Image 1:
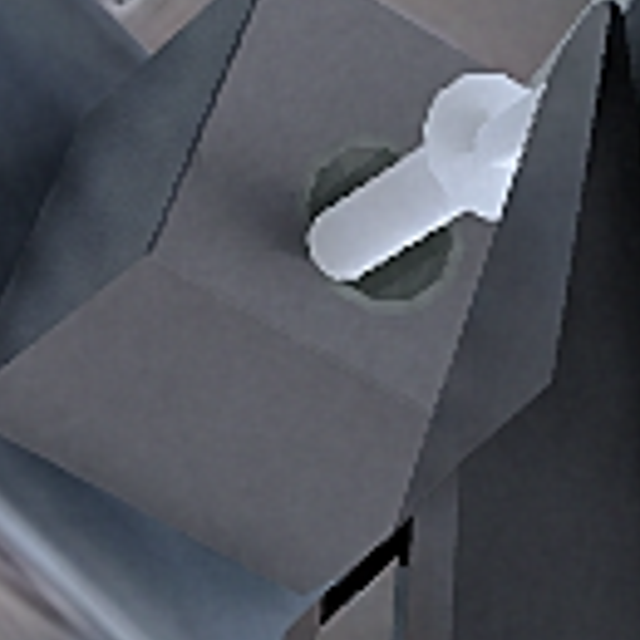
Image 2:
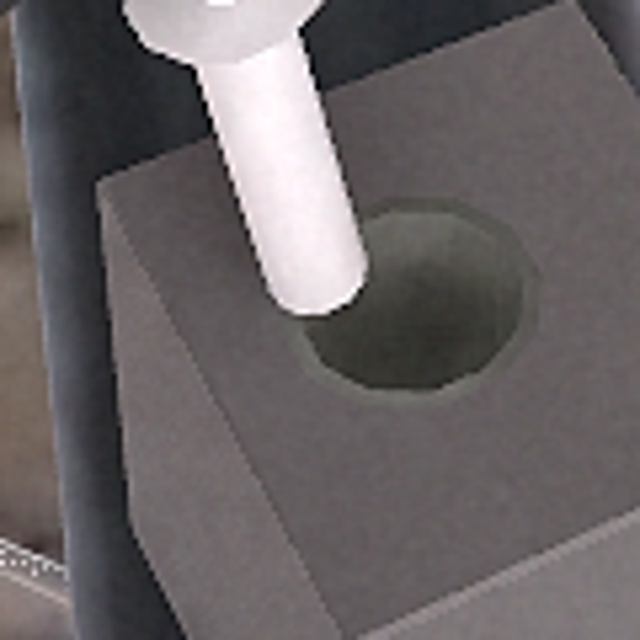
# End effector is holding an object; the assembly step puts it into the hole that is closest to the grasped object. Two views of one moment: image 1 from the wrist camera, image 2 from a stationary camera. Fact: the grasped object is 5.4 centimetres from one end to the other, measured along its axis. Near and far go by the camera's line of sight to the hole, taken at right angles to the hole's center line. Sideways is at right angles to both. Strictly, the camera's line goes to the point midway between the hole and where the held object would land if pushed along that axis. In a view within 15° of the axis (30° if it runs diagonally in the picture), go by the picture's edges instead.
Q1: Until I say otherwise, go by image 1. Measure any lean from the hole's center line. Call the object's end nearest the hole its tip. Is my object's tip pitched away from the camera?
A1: Yes.
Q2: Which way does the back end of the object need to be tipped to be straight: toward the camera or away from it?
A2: The back end needs to be tipped away from the camera.
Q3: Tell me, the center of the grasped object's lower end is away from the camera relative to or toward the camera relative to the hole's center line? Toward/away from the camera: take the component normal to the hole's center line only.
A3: toward
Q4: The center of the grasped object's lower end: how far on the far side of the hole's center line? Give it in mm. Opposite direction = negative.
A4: -5
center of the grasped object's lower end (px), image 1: [341, 243]
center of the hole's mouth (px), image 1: [380, 222]
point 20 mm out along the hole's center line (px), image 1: [533, 115]
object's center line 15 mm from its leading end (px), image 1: [431, 185]
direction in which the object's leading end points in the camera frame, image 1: [-0.40, 0.39, 0.83]
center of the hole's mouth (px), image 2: [412, 300]
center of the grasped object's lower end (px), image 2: [317, 274]
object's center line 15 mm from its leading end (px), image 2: [262, 100]
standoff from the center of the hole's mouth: 2 mm
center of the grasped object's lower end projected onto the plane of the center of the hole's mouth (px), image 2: [318, 291]
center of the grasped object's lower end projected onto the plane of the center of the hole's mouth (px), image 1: [330, 251]
